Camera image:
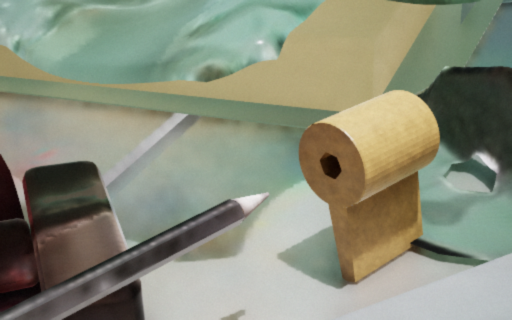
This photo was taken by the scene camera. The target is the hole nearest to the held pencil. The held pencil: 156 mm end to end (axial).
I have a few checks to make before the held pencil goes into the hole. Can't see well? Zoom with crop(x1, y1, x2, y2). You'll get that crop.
crop(170, 60, 380, 270)
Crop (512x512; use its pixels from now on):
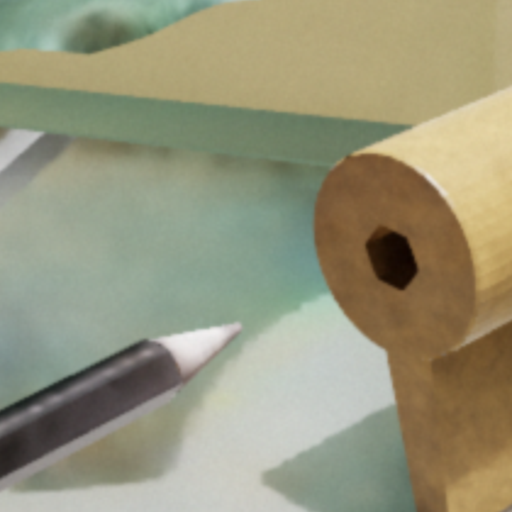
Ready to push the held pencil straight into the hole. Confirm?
Not yet. Move the held pencil 1.5 mm to the far side. Then push it straight in.
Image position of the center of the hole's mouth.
(391, 257)
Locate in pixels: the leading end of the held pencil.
(239, 327)
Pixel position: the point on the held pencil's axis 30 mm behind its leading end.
(35, 431)
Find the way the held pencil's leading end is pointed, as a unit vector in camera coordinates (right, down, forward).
[0.70, -0.33, 0.63]
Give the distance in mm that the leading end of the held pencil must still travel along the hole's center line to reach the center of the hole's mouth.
26.4 mm
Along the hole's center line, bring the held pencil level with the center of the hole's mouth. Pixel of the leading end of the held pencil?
(398, 251)
